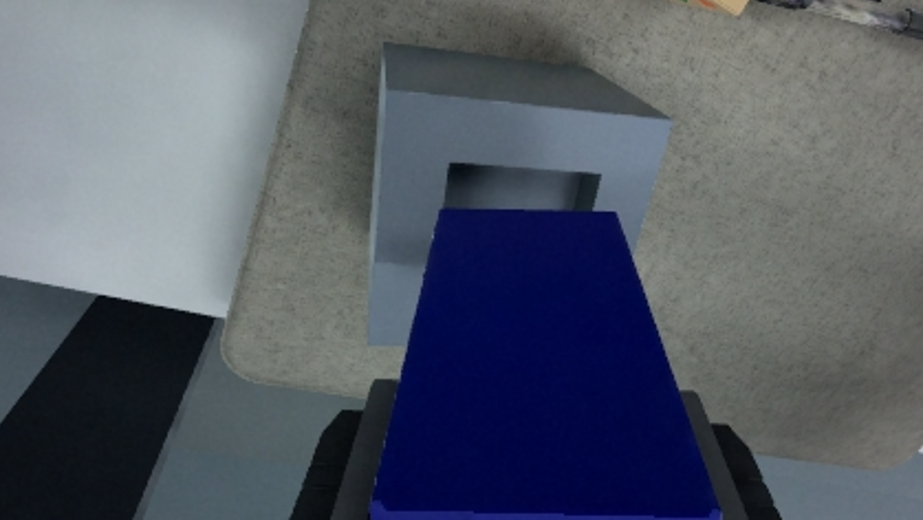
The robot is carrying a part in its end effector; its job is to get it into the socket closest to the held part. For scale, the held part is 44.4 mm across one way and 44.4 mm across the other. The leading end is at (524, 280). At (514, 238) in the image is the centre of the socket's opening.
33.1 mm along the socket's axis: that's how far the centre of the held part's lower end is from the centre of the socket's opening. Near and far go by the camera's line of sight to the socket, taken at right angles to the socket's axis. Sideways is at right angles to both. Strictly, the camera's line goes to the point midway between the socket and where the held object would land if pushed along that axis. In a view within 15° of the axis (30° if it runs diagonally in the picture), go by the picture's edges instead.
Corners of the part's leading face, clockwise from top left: (438, 205), (618, 209), (600, 346), (444, 342)
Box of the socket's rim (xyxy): [430, 161, 602, 302]
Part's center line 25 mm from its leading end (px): (527, 347)
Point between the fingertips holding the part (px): (532, 438)
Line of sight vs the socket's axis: 32.3°
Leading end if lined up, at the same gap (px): (542, 297)
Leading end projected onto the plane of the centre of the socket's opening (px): (499, 223)
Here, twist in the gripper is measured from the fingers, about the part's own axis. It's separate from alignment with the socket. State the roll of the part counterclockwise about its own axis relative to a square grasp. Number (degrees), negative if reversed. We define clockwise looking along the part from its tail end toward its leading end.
0.8
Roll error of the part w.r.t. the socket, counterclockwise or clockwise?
Counterclockwise
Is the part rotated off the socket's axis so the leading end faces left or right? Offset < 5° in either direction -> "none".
Right
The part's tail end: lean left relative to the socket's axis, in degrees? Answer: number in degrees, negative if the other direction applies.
12.4
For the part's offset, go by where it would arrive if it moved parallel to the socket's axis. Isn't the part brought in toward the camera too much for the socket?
Yes
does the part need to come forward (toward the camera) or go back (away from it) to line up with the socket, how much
back, 7.4 mm
